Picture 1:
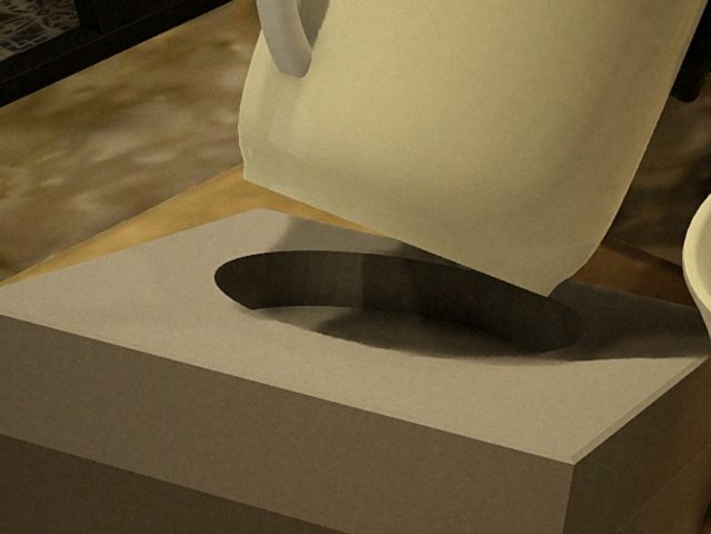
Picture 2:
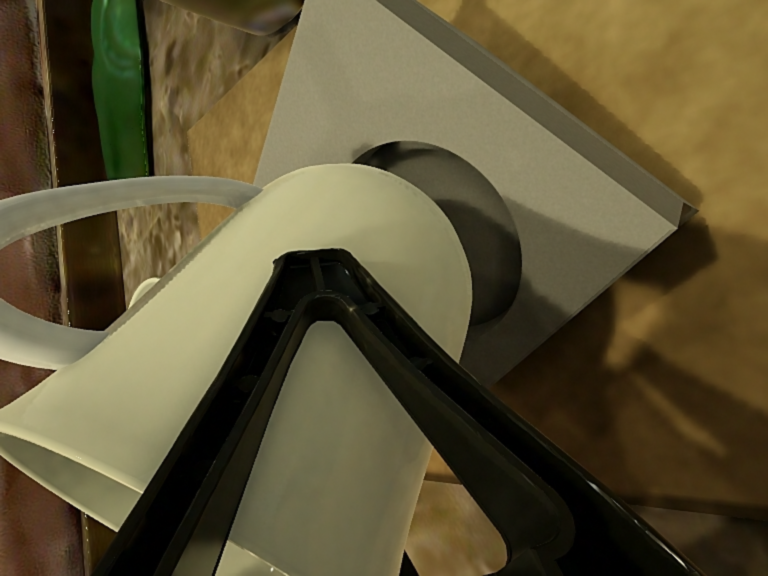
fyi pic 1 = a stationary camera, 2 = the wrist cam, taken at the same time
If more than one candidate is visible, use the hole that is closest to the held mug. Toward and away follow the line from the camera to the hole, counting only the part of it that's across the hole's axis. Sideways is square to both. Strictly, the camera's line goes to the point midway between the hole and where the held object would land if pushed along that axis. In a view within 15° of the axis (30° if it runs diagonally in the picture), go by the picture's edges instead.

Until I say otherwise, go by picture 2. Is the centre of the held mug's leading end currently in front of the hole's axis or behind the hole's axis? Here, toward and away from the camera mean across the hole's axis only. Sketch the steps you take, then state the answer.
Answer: Picture 2: leading end at [370, 249], hole at [415, 251]
Picture 1: leading end at [395, 237], hole at [400, 299]
Let g be the gap along the axis, d the offset away from picture 2's camera, and s the offset downward in picture 2
s ≈ -9.4 mm
In picture 2 it looks 11.4 mm out along the axis: 0.61 g + 0.79 d + 0.04 s = 11.4
In picture 1 it looks 11.7 mm out along the axis: 0.97 g - 0.15 d + 0.19 s = 11.7
Solving: g = 14.5 mm, d = 3.7 mm
So: Behind
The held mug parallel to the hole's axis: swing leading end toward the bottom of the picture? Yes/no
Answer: Yes
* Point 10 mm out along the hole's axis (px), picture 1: [407, 251]
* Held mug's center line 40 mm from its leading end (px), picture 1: [469, 47]
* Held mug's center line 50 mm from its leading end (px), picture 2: [297, 367]
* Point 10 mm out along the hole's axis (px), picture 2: [400, 262]
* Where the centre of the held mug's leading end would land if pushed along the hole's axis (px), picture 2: [393, 234]
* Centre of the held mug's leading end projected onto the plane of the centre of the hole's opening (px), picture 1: [384, 308]
